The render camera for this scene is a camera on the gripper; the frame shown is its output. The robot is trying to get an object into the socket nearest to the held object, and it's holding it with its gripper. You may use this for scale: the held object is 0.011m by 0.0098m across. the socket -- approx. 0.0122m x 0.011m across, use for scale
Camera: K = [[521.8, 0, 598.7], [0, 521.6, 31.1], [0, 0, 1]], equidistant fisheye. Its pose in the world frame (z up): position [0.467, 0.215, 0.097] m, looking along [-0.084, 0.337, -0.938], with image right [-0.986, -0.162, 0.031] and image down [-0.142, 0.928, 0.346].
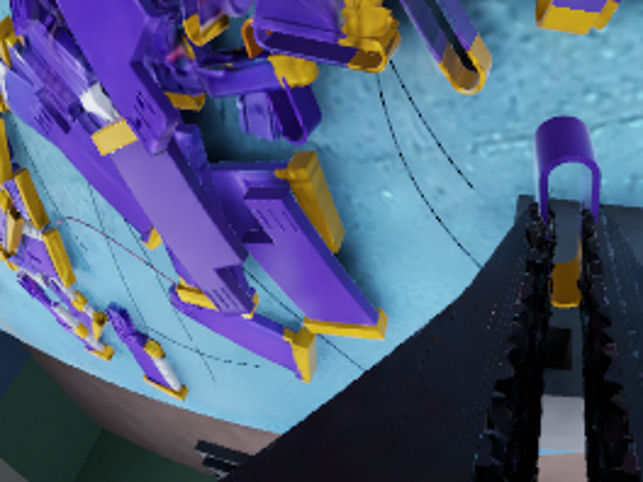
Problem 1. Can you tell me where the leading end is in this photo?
(564,286)

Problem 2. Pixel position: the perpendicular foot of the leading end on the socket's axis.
(556,295)

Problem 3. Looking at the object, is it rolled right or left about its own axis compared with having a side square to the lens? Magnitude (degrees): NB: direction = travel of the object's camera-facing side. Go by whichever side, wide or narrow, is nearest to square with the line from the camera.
7.9° right

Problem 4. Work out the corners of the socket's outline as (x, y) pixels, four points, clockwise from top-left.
(524,323), (571,328), (571,370), (520,365)

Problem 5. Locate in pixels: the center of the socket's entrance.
(547,346)

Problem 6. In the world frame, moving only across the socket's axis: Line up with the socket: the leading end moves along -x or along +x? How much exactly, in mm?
2 mm +x

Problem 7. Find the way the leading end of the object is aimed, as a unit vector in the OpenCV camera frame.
[-0.05, 0.90, 0.43]

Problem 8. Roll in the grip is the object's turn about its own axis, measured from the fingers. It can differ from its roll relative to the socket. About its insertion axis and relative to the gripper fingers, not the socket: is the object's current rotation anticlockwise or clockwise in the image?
anticlockwise

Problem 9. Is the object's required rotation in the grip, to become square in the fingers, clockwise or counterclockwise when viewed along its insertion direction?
Clockwise

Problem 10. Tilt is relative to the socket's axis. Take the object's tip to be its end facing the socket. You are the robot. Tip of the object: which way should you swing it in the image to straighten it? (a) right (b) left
b

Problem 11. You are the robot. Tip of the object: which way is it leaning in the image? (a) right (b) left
a

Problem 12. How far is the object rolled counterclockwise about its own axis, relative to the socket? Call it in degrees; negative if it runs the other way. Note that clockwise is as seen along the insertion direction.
9.0

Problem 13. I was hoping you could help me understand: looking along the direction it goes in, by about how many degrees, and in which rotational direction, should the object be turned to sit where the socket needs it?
9.0° clockwise

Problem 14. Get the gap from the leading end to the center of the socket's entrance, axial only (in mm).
19

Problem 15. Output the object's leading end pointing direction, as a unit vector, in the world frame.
[-0.12, 0.99, -0.09]

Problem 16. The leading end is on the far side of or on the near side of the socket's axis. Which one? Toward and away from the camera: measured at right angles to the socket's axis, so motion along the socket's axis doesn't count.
far side

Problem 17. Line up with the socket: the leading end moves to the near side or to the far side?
near side

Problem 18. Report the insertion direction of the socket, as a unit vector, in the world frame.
[0.00, 1.00, 0.00]

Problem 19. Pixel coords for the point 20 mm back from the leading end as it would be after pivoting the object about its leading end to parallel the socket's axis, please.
(578,216)

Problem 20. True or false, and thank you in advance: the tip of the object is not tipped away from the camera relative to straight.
False

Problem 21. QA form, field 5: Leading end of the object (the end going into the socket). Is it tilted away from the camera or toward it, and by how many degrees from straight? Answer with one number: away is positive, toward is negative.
5.8°

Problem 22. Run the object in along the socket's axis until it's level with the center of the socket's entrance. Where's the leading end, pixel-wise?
(554,338)

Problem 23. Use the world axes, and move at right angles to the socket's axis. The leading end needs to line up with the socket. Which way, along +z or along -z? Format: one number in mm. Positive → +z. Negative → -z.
3
